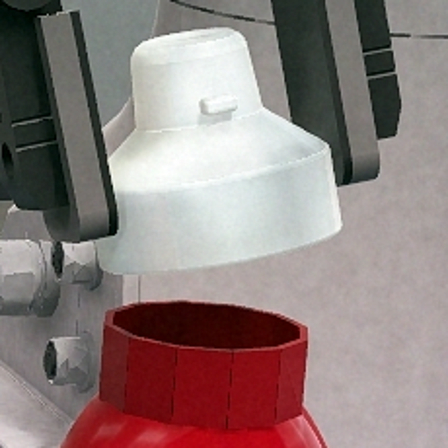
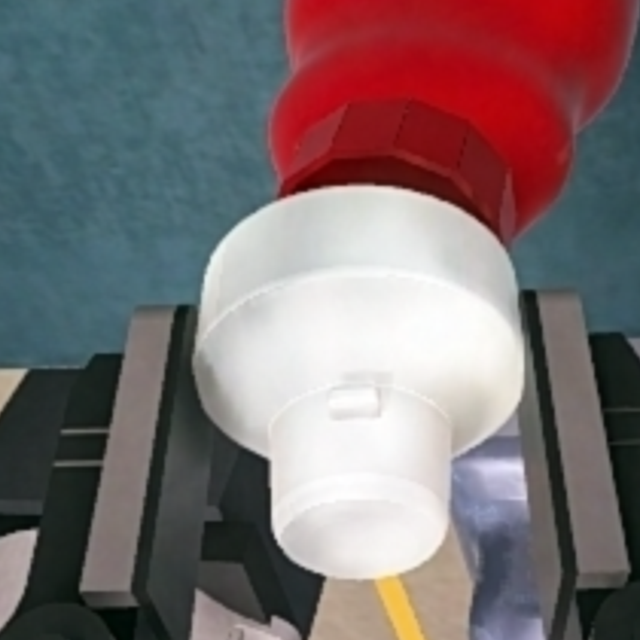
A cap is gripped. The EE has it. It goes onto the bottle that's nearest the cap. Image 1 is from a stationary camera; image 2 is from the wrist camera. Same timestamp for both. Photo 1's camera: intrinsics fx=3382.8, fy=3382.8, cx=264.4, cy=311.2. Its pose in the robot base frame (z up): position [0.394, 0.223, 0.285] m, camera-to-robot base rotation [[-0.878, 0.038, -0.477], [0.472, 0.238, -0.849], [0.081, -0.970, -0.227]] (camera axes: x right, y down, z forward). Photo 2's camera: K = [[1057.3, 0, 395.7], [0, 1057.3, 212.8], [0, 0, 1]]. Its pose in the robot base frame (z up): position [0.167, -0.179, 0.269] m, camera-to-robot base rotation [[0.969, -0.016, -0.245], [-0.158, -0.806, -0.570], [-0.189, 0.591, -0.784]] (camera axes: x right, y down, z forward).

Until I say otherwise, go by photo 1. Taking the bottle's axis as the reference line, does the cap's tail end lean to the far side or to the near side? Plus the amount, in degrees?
Far side, 3°
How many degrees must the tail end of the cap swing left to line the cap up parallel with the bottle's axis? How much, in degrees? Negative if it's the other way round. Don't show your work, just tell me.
-14
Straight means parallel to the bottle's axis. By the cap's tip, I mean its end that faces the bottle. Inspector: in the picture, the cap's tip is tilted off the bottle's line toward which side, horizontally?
Right
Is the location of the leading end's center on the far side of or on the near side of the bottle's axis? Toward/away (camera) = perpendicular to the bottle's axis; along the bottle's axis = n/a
Near side
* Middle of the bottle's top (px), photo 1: [206, 325]
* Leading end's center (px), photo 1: [221, 248]
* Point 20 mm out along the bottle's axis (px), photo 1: [215, 210]
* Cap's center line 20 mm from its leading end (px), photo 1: [201, 131]
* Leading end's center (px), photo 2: [360, 296]
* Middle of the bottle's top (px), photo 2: [385, 248]
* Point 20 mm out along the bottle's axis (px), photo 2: [355, 342]
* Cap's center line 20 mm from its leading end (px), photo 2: [360, 422]
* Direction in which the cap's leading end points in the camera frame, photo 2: [-0.02, -0.70, 0.72]
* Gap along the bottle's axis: 14.2 mm
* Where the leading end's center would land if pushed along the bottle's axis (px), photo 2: [382, 232]
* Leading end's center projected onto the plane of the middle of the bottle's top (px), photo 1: [214, 329]
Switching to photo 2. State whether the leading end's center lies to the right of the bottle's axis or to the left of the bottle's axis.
Left
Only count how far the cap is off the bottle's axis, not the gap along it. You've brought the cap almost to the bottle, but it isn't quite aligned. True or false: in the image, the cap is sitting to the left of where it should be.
True
